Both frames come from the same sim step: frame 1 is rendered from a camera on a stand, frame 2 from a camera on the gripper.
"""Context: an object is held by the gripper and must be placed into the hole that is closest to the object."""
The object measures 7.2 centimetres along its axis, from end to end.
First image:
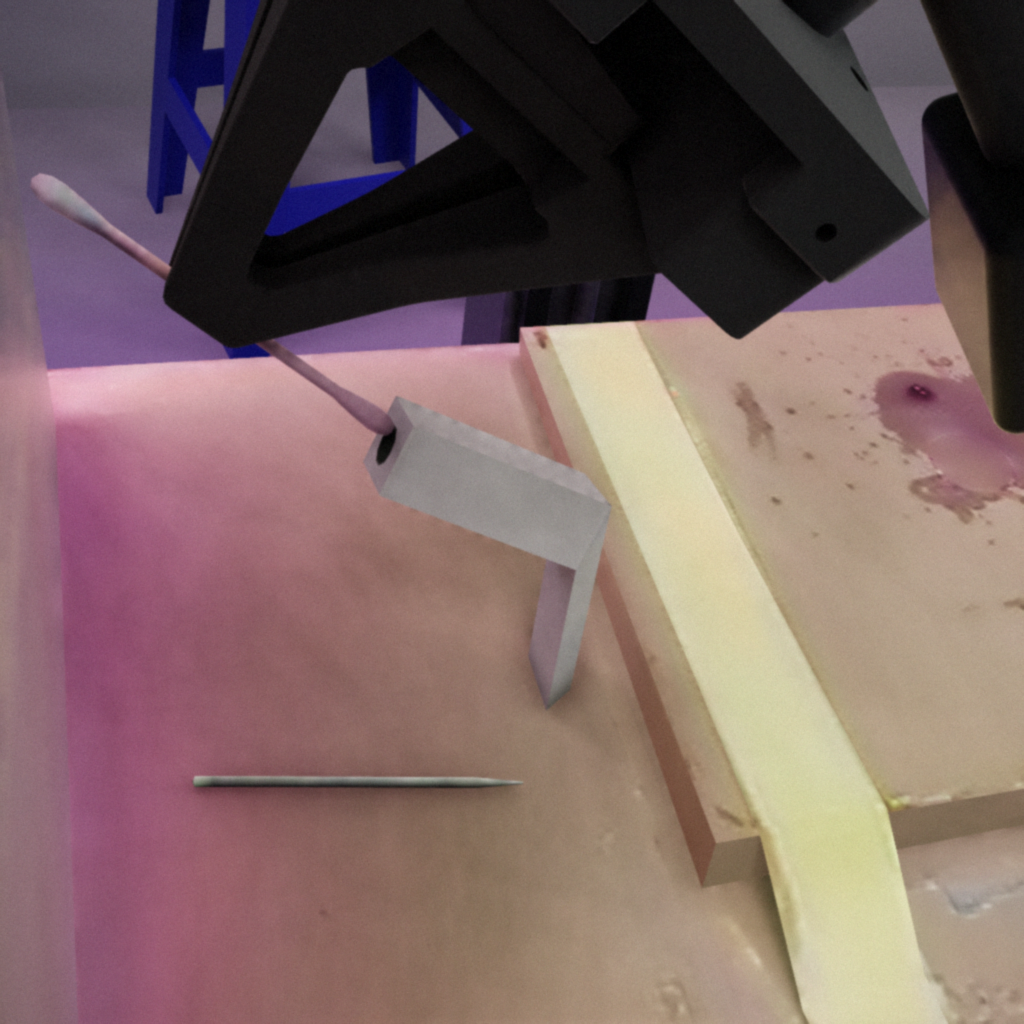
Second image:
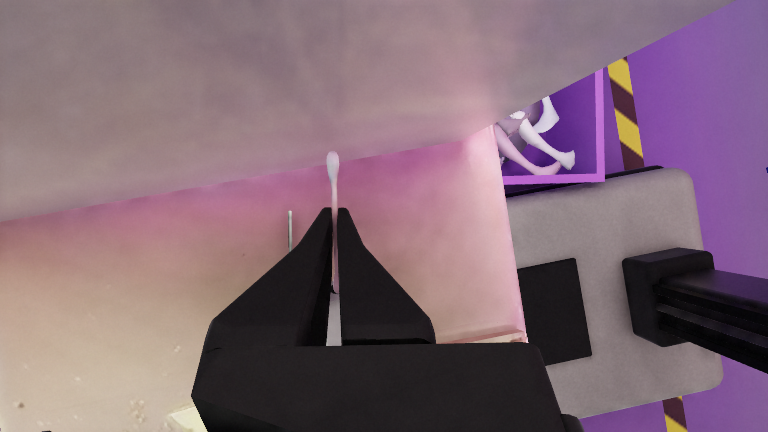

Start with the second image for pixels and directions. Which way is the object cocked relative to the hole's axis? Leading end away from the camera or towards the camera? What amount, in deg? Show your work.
If it were straight, the object would be seen about 53° from end-on
It's seen about 38° from end-on
Its tail end leans 53 - 38 = 15° towards the camera, so its leading end points away from the camera
Final answer: Away, 15°
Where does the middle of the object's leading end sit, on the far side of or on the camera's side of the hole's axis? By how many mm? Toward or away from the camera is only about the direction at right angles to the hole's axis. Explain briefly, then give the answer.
The second image: leading end at [338, 292], hole at [337, 288]
The first image: leading end at [391, 431], hole at [386, 444]
Let g be the gap along the axis, d the offset away from the second image's camera, and s the offset to the right in the second image
s ≈ 0.2 mm
In the second image it looks -1.4 mm out along the axis: 0.8 g + 0.59 d = -1.4
In the first image it looks -2.6 mm across the axis (down is positive): 0.8 d - 0.6 s = -2.6
Solving: g = 0.5 mm, d = -3.1 mm
Final answer: Camera's side, 3.1 mm
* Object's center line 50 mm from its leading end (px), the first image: [158, 265]
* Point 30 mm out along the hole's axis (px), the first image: [227, 382]
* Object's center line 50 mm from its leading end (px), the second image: [334, 204]
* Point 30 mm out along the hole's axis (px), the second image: [336, 229]
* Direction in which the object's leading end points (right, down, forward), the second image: [-0.04, 0.74, 0.67]
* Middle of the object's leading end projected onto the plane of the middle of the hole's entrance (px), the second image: [338, 293]
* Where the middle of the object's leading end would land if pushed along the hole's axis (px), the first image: [394, 432]
